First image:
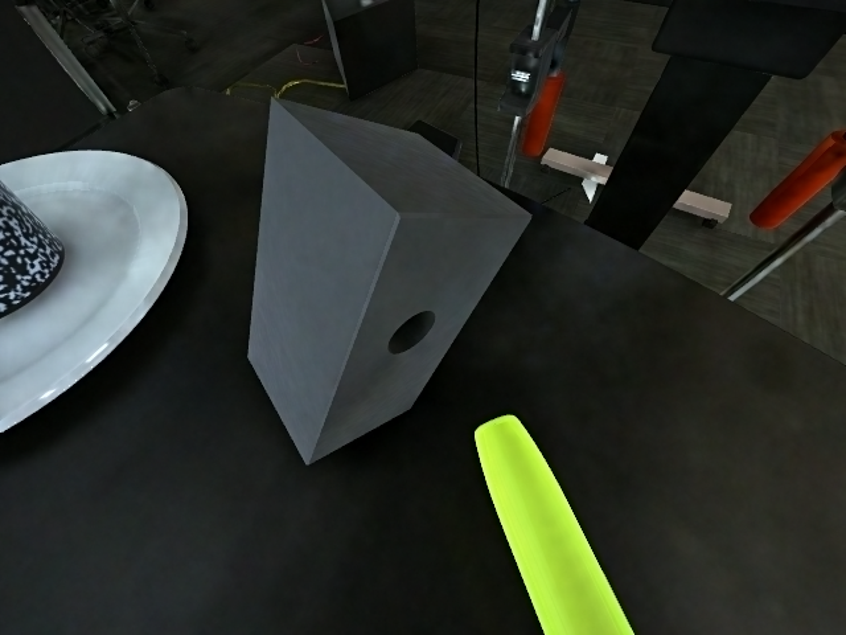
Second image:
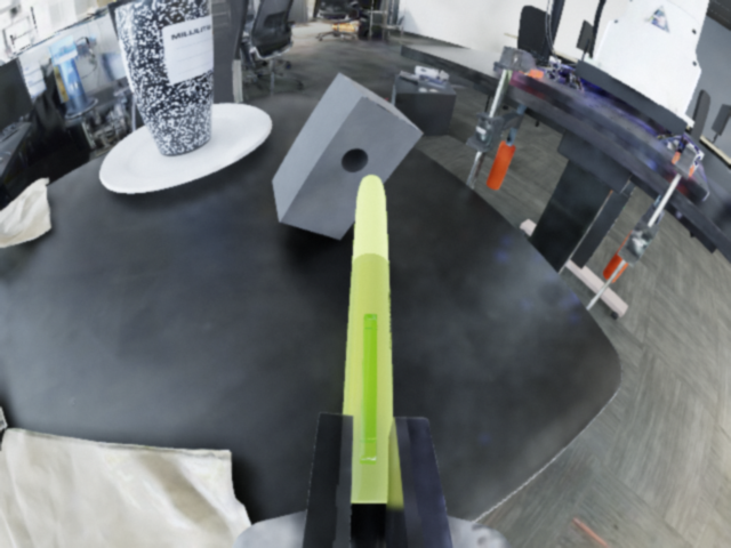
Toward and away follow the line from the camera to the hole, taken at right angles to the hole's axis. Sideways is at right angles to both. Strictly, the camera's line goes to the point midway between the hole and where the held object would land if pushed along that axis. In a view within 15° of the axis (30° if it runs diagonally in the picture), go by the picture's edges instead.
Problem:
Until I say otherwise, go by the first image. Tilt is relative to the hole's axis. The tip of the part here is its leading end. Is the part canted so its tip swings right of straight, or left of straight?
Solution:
Right
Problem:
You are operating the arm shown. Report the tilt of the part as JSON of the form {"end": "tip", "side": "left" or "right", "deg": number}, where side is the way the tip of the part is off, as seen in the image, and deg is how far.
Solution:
{"end": "tip", "side": "right", "deg": 18}
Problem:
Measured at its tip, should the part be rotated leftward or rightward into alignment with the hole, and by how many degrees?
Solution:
Leftward, 18°
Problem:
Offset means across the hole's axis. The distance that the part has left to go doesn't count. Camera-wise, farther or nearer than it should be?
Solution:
Nearer
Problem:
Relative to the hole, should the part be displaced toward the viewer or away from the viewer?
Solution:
Away from the viewer
